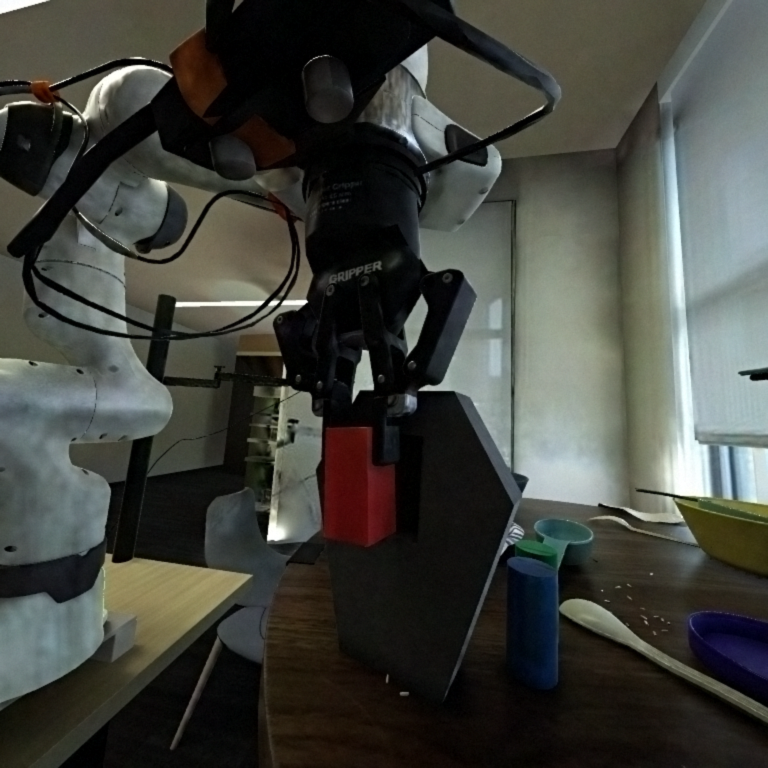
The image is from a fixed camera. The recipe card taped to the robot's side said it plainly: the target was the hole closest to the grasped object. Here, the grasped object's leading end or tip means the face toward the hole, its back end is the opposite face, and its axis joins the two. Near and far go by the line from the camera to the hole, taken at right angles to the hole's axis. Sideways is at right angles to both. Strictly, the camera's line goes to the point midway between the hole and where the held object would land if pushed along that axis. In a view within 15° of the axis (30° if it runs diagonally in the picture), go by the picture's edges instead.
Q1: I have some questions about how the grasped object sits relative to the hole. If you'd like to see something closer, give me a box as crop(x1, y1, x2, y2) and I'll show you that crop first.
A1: crop(280, 340, 540, 600)
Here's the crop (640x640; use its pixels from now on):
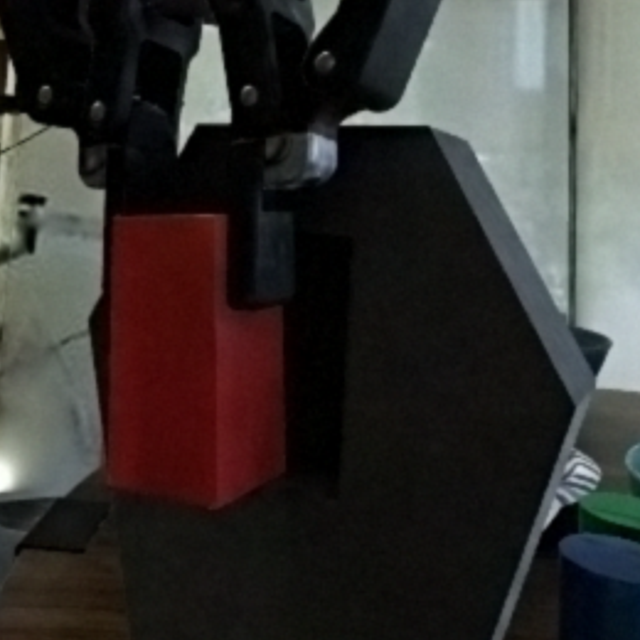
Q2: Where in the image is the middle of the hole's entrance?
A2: (287, 355)
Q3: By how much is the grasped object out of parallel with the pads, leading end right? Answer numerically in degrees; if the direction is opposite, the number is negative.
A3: 2
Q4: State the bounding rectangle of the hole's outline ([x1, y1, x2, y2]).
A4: [225, 226, 352, 500]
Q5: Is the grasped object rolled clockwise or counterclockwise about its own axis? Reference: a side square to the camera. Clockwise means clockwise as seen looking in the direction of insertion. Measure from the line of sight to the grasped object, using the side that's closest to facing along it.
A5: Clockwise
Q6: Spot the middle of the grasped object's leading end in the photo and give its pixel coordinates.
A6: (232, 335)
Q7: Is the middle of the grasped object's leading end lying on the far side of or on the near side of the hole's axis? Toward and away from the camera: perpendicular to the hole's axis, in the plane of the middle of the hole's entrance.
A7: Far side
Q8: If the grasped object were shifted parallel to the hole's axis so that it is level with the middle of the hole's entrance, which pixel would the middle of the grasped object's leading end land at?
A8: (251, 331)
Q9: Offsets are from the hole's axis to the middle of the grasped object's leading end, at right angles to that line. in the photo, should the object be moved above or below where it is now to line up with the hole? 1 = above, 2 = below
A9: 2
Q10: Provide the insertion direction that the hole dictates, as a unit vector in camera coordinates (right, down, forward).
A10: [0.50, 0.14, 0.85]
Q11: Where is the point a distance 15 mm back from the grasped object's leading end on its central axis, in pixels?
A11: (197, 344)
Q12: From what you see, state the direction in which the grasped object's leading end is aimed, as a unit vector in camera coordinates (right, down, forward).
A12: [0.52, 0.12, 0.84]
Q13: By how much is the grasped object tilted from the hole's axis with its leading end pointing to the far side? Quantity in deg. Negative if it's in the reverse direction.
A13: -1
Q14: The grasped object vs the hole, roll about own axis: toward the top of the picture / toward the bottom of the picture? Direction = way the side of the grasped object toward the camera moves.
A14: Up
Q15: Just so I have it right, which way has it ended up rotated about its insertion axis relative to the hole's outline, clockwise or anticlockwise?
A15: Anticlockwise
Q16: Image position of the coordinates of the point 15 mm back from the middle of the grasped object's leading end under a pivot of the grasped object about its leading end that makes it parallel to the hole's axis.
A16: (198, 343)
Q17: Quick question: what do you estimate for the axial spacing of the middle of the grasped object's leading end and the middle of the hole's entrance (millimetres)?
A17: 9.3 mm
